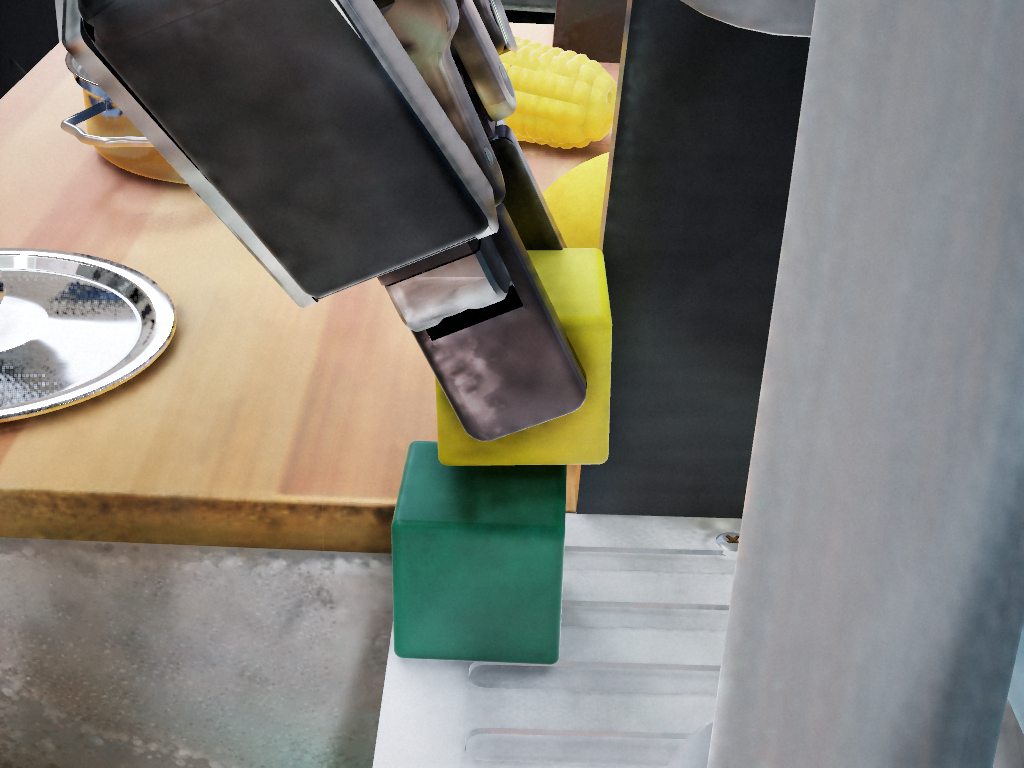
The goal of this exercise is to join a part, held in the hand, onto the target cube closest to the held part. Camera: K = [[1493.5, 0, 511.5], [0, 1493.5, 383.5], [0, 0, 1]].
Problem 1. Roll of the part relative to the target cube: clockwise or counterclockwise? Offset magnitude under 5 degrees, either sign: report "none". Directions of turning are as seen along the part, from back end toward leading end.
none
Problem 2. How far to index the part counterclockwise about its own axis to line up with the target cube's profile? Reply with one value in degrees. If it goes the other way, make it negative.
-2
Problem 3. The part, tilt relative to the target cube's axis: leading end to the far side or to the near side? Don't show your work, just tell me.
far side
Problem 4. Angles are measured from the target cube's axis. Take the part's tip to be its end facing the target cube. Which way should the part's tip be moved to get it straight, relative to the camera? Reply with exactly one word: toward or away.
toward
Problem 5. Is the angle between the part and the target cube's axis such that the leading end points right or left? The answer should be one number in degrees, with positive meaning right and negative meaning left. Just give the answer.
3
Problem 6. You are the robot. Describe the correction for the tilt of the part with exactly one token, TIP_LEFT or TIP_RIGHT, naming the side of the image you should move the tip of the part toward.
TIP_LEFT
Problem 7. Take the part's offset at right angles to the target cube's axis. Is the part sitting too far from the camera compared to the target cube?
Yes
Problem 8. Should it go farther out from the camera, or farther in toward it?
Farther in toward the camera, 12 mm.
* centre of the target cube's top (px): (483, 480)
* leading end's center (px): (522, 424)
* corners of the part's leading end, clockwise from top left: (444, 385), (601, 383), (608, 467), (437, 469)
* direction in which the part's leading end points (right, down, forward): [0.02, 0.86, 0.50]
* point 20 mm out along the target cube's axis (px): (487, 380)
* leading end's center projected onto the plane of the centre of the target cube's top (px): (521, 448)
